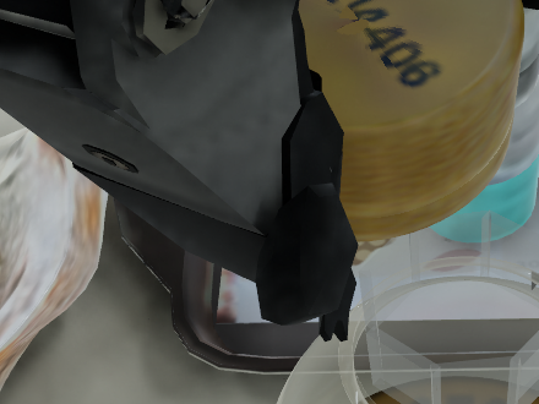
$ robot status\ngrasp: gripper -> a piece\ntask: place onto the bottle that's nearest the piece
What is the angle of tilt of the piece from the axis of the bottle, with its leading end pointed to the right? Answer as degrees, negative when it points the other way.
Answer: -3
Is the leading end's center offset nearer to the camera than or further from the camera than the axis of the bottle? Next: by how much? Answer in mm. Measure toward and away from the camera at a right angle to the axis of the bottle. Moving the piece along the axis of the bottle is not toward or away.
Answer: further, 5.7 mm
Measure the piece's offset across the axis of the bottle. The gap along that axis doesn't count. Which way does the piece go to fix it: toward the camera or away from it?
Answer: Toward the camera, 5.7 mm.
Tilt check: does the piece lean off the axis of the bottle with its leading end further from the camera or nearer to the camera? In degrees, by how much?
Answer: further, 2°
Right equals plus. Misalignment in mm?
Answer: -10.2 mm
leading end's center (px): (359, 133)
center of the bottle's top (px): (462, 289)
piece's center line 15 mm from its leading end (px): (358, 36)
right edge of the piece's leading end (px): (510, 122)
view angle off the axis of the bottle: 33°
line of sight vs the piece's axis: 39°
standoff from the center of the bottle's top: 23.7 mm
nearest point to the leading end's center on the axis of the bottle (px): (466, 165)
